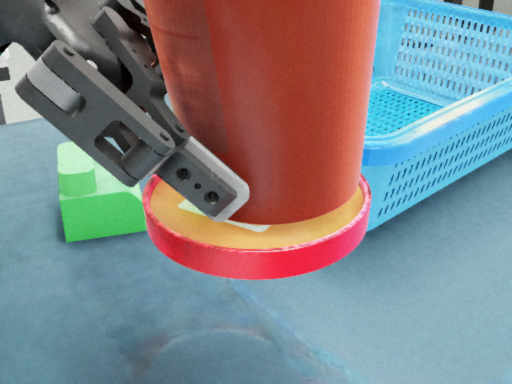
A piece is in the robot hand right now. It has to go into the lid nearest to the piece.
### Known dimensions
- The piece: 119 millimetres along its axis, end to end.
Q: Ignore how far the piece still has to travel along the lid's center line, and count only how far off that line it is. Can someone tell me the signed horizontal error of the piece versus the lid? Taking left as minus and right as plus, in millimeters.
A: +10 mm
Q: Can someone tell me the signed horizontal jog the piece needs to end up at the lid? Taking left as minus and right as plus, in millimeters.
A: -10 mm
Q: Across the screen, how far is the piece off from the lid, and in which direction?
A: 10 mm to the right
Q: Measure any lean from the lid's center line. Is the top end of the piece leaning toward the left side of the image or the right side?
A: Left side
